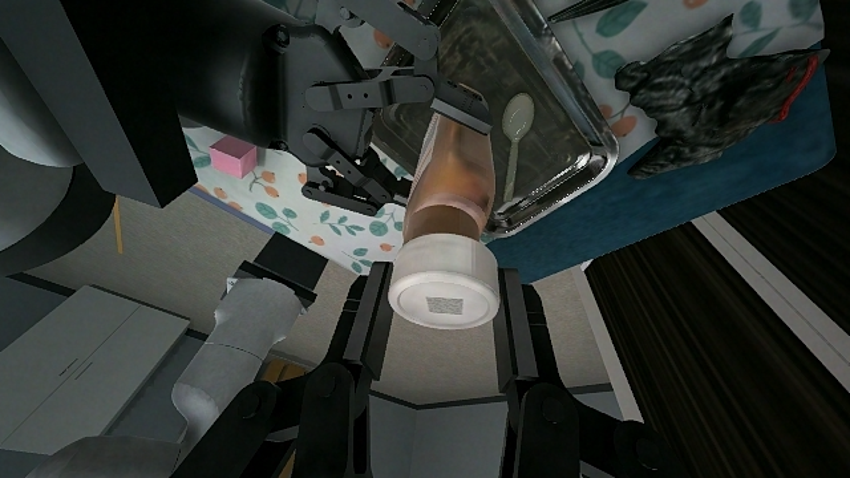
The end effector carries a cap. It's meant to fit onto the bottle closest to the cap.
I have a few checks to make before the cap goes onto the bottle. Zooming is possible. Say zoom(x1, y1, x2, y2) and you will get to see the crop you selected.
zoom(400, 170, 570, 340)
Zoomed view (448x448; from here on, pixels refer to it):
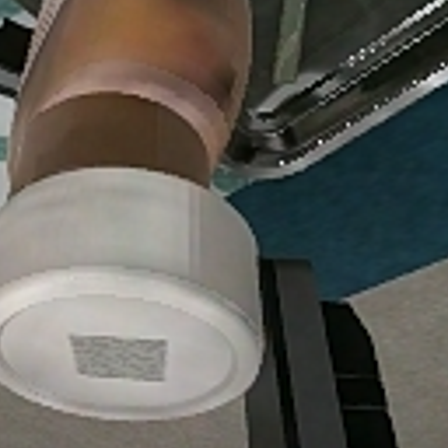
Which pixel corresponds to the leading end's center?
(120, 256)
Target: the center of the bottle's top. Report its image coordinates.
(105, 240)
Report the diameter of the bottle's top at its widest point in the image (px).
212 px
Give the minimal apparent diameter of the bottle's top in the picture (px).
134 px
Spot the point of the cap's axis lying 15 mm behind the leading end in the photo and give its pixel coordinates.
(114, 343)
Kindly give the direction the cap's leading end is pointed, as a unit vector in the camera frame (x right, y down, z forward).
[0.11, -0.74, 0.67]
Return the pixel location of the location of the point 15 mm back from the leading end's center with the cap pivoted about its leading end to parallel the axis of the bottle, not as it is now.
(113, 341)
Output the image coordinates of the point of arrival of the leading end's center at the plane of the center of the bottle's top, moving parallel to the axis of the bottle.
(123, 212)
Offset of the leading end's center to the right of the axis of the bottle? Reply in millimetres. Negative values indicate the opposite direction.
3
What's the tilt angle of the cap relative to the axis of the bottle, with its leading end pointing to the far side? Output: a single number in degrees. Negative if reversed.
-2
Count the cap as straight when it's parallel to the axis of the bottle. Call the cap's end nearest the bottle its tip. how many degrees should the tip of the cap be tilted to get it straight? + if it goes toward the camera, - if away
-2°
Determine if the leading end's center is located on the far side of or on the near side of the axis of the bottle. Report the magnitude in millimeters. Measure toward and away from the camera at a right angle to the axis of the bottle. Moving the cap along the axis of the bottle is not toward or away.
near side, 8 mm
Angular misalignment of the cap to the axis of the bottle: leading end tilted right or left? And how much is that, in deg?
left, 1°
